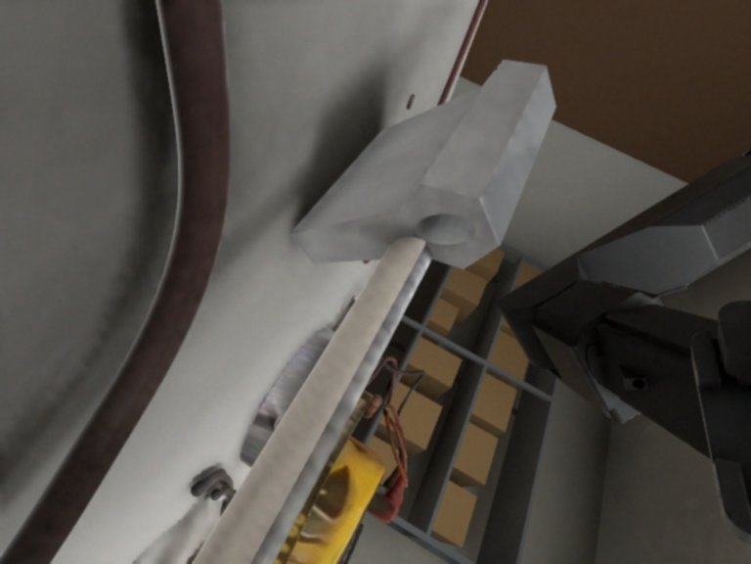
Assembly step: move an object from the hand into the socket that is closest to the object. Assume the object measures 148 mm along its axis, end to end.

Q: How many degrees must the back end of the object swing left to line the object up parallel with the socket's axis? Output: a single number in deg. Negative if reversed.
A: 0.7
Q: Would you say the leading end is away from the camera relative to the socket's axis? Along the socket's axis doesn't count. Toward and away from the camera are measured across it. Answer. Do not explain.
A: yes
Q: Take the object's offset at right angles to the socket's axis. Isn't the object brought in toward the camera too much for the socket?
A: No
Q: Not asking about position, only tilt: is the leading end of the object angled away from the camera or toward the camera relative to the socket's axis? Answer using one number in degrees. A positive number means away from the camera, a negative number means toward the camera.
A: 0.6
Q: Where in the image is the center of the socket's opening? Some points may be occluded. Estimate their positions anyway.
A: [443, 230]
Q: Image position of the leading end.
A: [412, 245]
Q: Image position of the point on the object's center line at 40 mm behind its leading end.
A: [300, 438]
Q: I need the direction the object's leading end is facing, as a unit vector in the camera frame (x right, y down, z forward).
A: [0.44, -0.72, 0.54]
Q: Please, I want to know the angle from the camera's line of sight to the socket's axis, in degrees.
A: 45.5°
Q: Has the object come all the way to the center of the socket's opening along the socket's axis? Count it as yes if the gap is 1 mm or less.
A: yes
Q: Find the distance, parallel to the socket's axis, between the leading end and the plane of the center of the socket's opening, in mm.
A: 0.7 mm
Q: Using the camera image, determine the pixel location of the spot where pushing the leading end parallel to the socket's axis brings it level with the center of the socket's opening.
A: [413, 242]
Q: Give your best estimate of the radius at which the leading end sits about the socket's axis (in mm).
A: 8.1 mm
